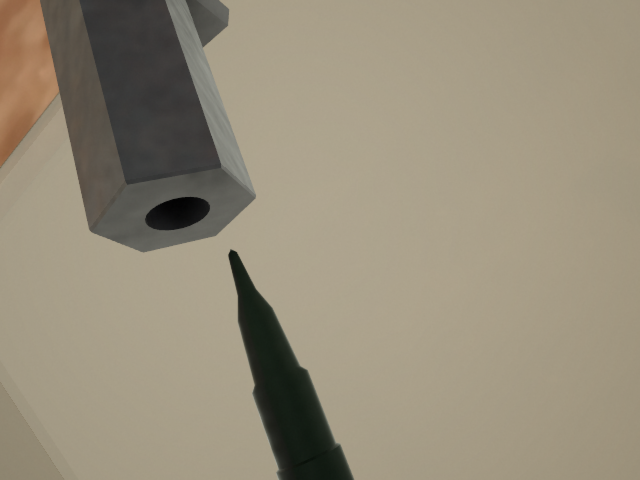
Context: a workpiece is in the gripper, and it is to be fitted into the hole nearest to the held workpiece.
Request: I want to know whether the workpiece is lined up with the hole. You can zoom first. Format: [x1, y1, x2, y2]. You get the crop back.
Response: [40, 150, 350, 460]
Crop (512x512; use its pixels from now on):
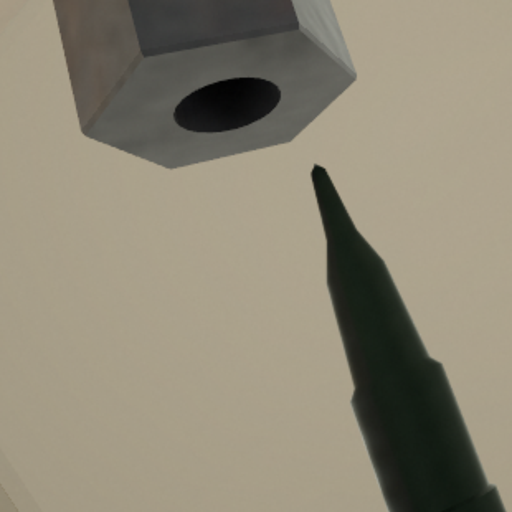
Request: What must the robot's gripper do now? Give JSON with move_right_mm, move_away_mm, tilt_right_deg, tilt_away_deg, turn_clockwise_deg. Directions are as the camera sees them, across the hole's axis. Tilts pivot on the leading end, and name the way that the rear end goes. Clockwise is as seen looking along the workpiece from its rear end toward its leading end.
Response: {"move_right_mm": -6.3, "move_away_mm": -4.2, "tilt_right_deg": -2, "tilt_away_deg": -3, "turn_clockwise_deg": 0}
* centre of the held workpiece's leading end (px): [314, 163]
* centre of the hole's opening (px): [228, 106]
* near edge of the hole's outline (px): [218, 81]
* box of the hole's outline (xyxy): [173, 77, 280, 132]
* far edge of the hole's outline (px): [237, 128]
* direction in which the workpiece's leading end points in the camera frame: [-0.38, -0.88, 0.28]
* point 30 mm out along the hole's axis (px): [317, 411]
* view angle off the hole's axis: 62 degrees
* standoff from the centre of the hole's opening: 6.6 mm
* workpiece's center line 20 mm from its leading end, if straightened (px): [377, 354]
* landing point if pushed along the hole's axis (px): [296, 107]
